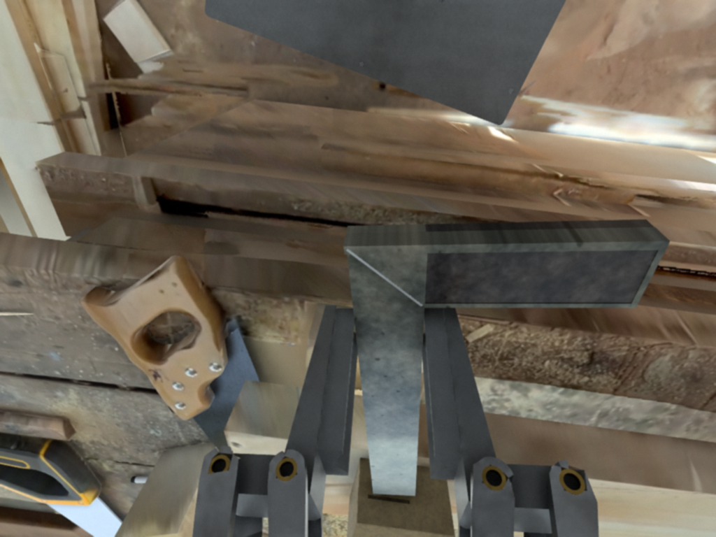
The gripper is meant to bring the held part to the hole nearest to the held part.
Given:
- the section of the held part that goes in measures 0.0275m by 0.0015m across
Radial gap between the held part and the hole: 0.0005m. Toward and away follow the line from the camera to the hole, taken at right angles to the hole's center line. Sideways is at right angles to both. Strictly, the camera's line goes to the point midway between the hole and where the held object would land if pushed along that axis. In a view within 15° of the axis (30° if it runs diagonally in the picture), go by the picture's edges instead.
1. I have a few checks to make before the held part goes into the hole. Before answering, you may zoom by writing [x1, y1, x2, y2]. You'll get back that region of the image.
[360, 390, 480, 510]
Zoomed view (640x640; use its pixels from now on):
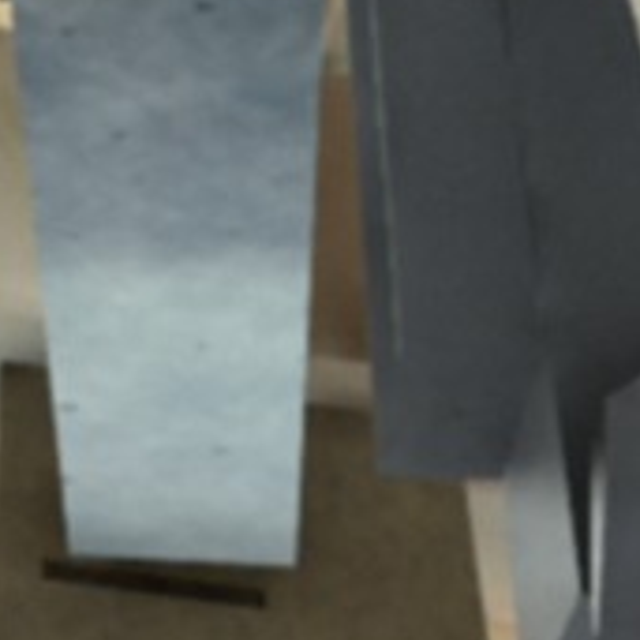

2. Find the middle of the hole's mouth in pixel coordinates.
[153, 584]

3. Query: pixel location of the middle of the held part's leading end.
[182, 553]

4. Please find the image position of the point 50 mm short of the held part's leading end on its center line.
[176, 353]

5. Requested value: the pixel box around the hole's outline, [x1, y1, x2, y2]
[41, 558, 266, 609]

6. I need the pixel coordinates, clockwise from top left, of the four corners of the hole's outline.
[42, 558], [264, 589], [266, 609], [41, 579]

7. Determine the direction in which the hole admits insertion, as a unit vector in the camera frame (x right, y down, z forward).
[-0.15, 0.84, 0.53]

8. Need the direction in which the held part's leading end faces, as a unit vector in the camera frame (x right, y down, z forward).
[0.07, 0.79, 0.60]

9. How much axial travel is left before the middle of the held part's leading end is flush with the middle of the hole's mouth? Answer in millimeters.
8.5 mm

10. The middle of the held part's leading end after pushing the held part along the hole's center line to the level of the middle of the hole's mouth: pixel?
[168, 588]

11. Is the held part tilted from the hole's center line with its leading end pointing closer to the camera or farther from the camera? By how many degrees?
farther, 9.9 degrees

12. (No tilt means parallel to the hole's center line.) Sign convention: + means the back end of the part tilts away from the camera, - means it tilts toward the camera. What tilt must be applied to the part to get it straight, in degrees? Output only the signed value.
+9.9

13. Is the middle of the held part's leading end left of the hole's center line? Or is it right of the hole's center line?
right

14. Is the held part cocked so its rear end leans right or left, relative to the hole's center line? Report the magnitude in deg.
left, 9.2 degrees

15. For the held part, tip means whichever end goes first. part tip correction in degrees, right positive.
-9.2

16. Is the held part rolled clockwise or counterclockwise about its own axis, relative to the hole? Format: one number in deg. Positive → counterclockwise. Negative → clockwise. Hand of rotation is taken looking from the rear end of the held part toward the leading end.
-0.9
